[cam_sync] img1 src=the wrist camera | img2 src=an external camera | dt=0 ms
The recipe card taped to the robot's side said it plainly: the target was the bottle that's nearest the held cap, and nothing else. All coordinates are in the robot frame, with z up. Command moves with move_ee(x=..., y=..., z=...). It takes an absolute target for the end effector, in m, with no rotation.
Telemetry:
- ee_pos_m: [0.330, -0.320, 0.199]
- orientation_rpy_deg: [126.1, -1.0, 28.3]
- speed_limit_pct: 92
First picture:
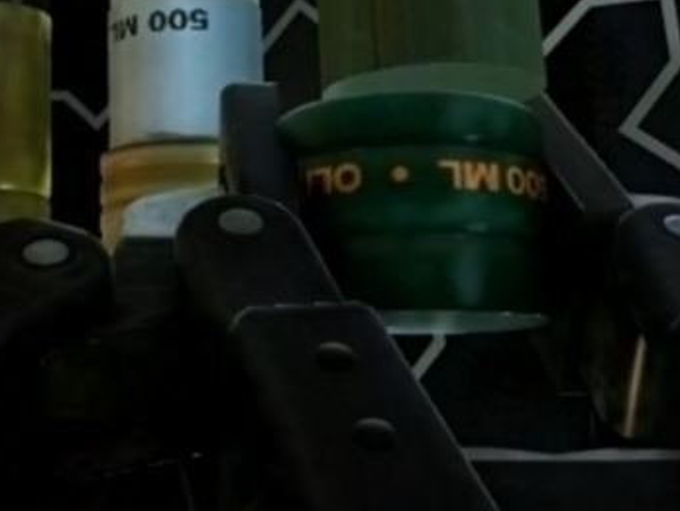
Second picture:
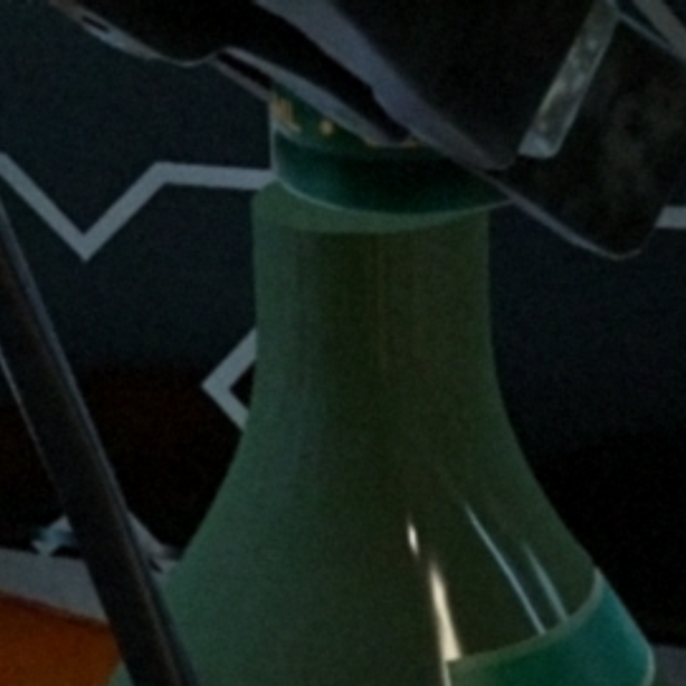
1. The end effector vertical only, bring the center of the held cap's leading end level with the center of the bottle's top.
move_ee(x=0.330, y=-0.320, z=0.197)
